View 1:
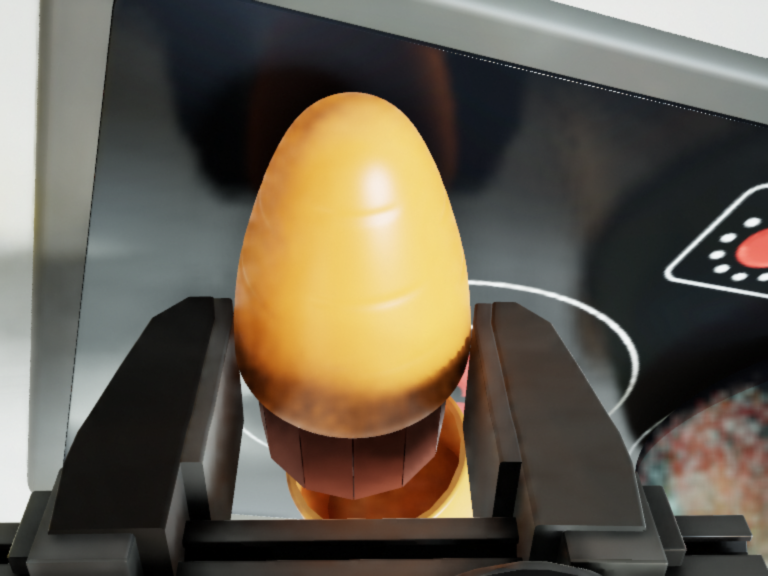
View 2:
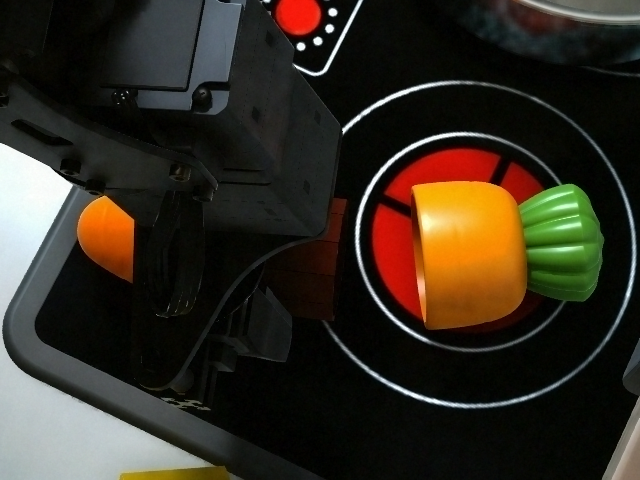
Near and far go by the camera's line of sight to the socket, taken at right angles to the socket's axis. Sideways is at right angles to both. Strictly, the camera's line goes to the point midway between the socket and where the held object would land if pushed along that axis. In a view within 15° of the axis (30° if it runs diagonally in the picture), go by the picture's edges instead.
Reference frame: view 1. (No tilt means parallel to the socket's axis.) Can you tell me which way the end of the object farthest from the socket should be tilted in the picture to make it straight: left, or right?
Left
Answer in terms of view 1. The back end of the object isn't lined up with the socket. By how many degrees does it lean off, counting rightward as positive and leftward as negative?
+13°
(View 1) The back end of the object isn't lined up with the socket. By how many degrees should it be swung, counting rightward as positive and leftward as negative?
-13°
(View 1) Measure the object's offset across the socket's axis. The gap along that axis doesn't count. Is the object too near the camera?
Yes
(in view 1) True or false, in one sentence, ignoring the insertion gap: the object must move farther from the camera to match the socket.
True, it must move farther from the camera.
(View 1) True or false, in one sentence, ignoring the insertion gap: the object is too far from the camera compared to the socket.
False, it is not too far from the camera.
